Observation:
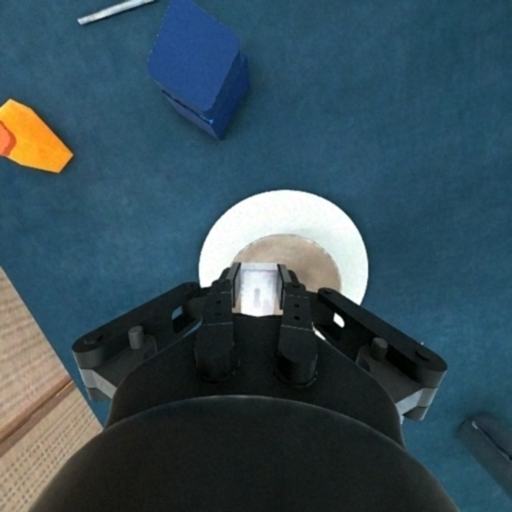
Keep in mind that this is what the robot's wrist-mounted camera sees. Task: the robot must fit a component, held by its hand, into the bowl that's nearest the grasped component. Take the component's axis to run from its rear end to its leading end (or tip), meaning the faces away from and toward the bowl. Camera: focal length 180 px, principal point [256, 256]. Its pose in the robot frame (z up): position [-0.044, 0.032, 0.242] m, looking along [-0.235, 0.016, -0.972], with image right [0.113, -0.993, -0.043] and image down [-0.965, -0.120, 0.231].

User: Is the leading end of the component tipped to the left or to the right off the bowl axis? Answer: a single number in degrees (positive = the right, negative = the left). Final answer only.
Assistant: 1
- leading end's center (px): [258, 288]

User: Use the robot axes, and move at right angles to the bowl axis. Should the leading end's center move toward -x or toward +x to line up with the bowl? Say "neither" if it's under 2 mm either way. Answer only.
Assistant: -x
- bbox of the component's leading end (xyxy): [241, 261, 276, 312]
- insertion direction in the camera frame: [0.04, -0.23, 0.97]

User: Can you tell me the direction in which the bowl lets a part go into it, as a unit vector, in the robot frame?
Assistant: [0.00, 0.00, -1.00]

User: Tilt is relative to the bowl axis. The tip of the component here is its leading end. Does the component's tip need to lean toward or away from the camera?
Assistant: It needs to lean away from the camera.

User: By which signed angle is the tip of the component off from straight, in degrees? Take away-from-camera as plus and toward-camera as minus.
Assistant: -14°
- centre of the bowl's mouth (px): [282, 292]

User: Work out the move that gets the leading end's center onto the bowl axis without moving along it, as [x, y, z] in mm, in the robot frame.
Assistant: [-6.4, -24.8, 0.0]
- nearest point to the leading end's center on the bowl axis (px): [283, 298]
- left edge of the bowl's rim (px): [226, 296]
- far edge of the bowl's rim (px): [285, 341]

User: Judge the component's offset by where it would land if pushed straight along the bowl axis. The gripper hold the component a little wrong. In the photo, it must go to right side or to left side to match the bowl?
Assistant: Right side

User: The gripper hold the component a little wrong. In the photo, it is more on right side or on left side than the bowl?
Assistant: Left side
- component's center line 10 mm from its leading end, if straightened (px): [257, 293]

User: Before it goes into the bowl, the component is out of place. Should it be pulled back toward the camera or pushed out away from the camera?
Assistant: Pushed out

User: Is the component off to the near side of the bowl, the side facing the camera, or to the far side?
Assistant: near
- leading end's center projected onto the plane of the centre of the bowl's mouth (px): [258, 284]

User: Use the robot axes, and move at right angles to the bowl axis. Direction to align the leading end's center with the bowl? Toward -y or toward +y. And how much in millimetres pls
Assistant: -y, 25 mm
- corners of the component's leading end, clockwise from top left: [241, 261], [276, 263], [272, 312], [242, 310]

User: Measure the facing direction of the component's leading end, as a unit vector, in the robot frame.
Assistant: [0.24, 0.03, -0.97]
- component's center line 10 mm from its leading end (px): [257, 295]
